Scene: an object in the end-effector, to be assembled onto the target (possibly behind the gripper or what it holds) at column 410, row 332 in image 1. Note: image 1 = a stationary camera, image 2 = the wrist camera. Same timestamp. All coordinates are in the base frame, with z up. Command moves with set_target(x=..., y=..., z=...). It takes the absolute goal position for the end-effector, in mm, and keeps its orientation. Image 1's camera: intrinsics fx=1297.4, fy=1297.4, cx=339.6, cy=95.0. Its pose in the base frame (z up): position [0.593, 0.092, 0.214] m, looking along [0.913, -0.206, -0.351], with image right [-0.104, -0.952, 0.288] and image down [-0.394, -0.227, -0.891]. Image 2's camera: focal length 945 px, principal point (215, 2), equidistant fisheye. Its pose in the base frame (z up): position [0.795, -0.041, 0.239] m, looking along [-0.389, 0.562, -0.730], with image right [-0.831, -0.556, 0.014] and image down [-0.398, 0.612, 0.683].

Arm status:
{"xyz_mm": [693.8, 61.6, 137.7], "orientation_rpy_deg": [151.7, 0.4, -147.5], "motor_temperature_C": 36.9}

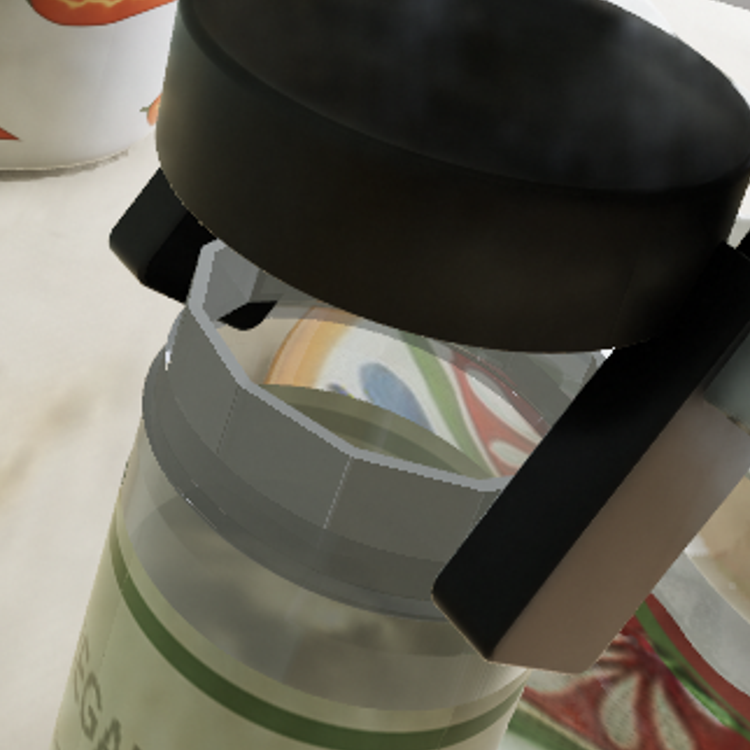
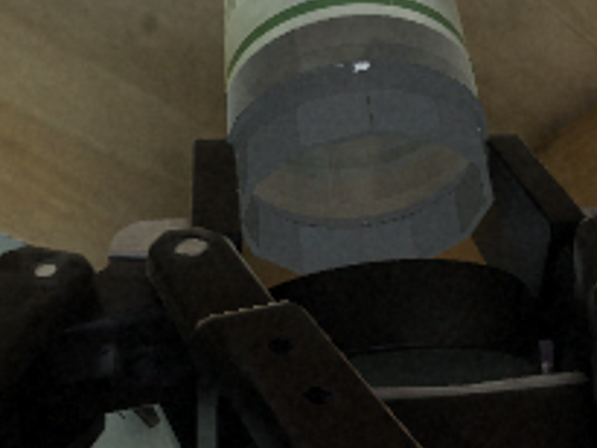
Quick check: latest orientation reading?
[151.7, 0.4, -147.5]

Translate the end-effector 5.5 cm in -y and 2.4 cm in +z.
set_target(x=693.8, y=6.6, z=161.7)
